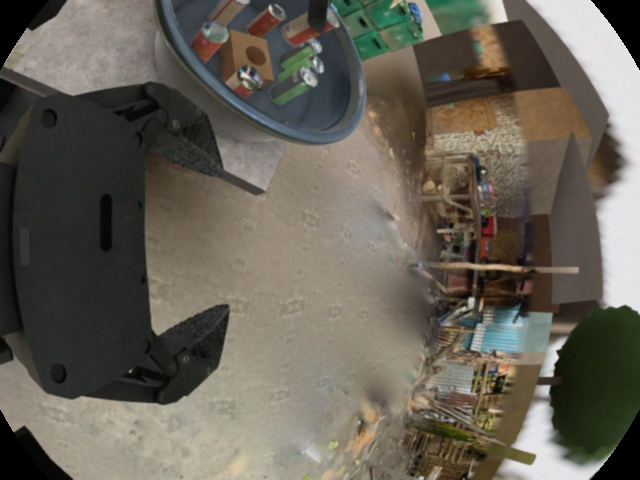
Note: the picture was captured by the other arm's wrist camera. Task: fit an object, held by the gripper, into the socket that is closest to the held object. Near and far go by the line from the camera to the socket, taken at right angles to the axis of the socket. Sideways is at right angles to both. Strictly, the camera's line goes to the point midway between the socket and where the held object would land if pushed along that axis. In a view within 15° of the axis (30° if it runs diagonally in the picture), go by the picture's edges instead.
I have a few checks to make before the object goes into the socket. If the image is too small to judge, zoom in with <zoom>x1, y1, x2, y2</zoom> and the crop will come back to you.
<zoom>230, 0, 390, 160</zoom>
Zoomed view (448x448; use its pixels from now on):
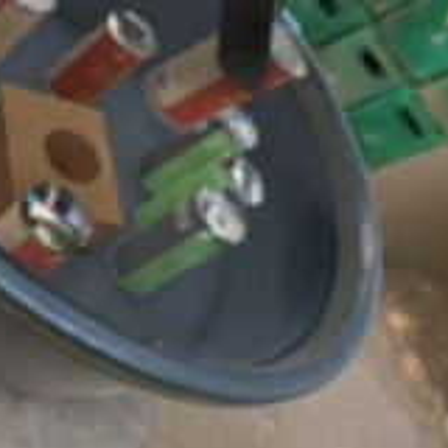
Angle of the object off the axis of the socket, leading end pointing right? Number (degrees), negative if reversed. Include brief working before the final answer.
Leading end at (169, 100)
50 mm back along its center line: (232, 66)
If it were straight, that would be at (226, 62)
The difference has a component of 6.9 px right
At about 1.5 px/mm, that's 6.9 / 1.5 = 4.6 mm
Its back end leans asin(4.6 / 50) = 5° that way, so its leading end points left
Answer: -5
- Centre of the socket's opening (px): (72, 155)
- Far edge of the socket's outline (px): (89, 142)
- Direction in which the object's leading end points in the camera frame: [-0.82, 0.03, 0.57]
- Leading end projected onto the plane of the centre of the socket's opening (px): (84, 164)
